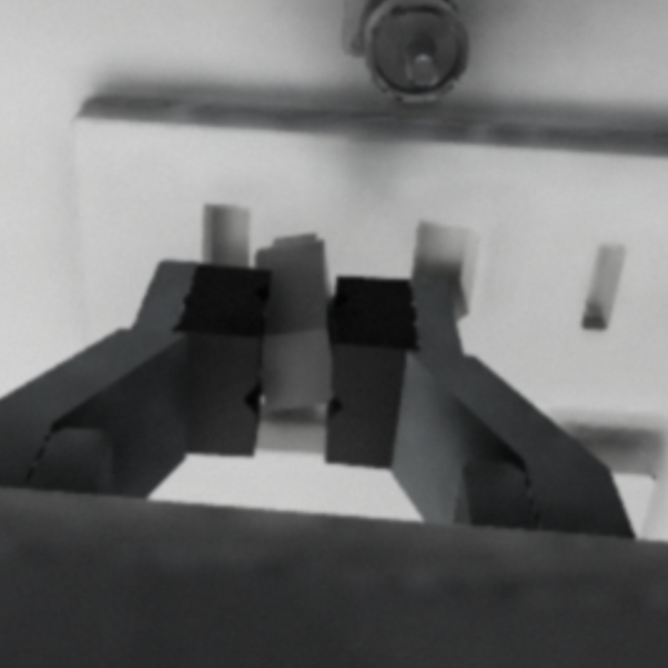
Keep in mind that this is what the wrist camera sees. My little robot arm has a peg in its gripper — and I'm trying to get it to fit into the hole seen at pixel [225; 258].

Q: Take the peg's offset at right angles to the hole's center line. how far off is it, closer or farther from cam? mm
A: closer, 5 mm
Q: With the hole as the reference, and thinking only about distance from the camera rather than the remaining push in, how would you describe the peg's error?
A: Closer to the camera than the target
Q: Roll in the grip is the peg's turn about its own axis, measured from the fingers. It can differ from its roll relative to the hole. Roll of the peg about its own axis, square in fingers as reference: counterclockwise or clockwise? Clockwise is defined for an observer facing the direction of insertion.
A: Counterclockwise
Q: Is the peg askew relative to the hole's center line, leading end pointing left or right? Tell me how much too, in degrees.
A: Right, 2.0°
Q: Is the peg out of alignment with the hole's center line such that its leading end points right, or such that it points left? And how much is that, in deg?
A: Right, 2.0°
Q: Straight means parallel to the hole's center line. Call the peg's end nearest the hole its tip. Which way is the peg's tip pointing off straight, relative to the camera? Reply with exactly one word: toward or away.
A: away
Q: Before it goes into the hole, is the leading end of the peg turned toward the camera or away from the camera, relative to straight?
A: away
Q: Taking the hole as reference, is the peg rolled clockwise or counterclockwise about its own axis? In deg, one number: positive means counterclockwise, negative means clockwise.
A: 12.7
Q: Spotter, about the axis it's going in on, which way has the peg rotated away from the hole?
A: Counterclockwise
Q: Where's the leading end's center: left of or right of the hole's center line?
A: Right
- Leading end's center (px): (304, 292)
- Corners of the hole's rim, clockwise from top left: (203, 203), (251, 206), (246, 311), (201, 308)
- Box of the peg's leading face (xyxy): [273, 232, 334, 351]
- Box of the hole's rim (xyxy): [201, 203, 251, 311]
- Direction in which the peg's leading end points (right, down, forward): [0.02, -0.16, 0.99]
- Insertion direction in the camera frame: [0.02, -0.38, 0.92]
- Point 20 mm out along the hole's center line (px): (208, 330)
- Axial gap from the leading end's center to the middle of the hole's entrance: 15 mm
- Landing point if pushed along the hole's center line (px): (307, 242)
